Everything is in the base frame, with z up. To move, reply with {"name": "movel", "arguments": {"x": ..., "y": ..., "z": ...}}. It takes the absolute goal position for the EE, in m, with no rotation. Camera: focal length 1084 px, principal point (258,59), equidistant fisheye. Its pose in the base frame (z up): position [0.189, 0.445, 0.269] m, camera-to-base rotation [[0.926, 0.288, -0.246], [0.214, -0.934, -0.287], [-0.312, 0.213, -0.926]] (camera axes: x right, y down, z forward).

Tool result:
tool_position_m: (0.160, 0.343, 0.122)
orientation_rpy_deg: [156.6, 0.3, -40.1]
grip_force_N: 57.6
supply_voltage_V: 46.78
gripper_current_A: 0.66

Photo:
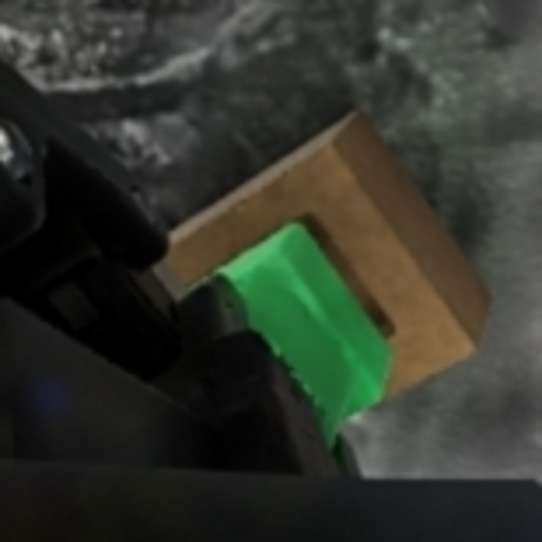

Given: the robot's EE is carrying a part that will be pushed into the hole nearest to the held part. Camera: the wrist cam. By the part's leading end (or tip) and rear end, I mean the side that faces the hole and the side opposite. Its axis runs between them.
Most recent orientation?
[156.6, 0.3, -40.1]
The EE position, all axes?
(0.160, 0.343, 0.122)
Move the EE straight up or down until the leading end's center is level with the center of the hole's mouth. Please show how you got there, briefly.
Now at (0.160, 0.343, 0.122)
Move by (0.000, 0.000, -0.029)
x: 0.160 + 0.000 = 0.160
y: 0.343 + 0.000 = 0.343
z: 0.122 - 0.029 = 0.093
=> {"name": "movel", "arguments": {"x": 0.160, "y": 0.343, "z": 0.093}}
